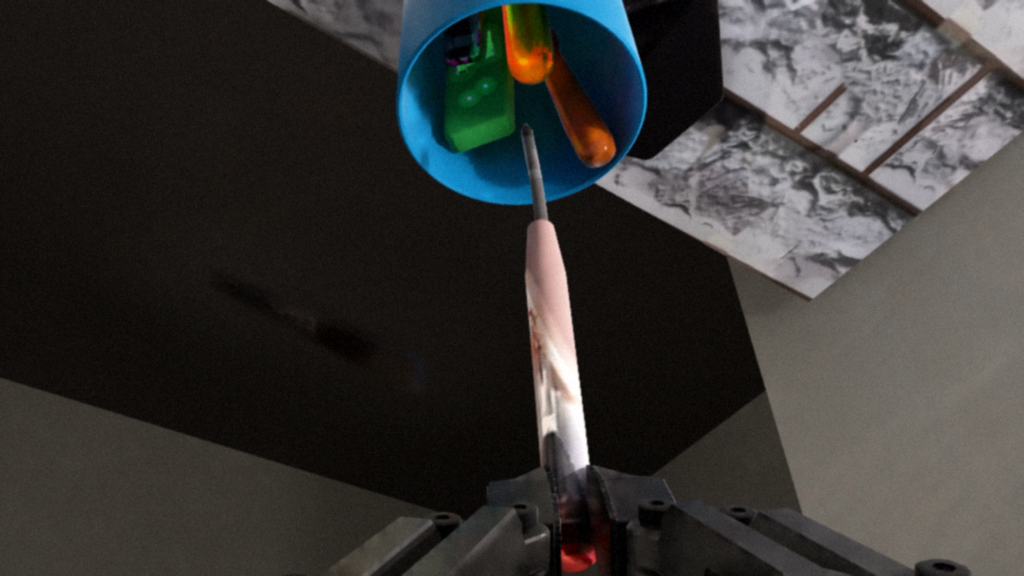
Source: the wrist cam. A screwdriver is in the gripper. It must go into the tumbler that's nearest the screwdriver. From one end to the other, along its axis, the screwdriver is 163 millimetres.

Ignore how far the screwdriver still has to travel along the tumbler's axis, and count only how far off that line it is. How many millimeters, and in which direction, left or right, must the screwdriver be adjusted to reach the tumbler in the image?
1 mm, left
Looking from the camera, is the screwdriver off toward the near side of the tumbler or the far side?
Far side
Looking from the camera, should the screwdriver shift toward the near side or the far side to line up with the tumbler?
Near side
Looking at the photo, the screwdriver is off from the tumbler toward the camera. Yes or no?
No
